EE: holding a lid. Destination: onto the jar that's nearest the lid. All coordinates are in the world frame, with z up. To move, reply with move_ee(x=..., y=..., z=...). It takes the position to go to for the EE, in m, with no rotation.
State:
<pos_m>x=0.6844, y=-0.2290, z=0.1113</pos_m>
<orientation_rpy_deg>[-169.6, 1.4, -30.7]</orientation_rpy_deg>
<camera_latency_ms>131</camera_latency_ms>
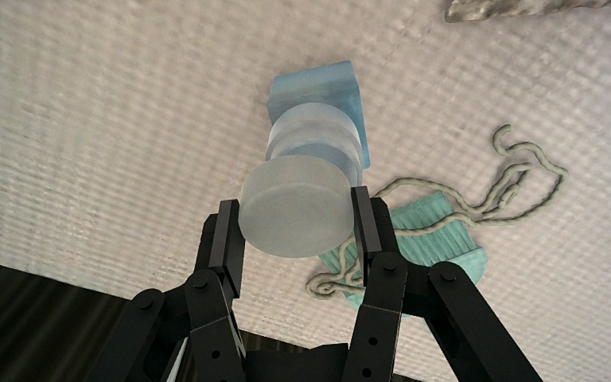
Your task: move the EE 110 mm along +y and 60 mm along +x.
move_ee(x=0.7444, y=-0.1190, z=0.1113)

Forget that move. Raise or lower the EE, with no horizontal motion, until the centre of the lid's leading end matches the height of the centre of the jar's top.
move_ee(x=0.6844, y=-0.2290, z=0.1044)

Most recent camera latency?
131 ms
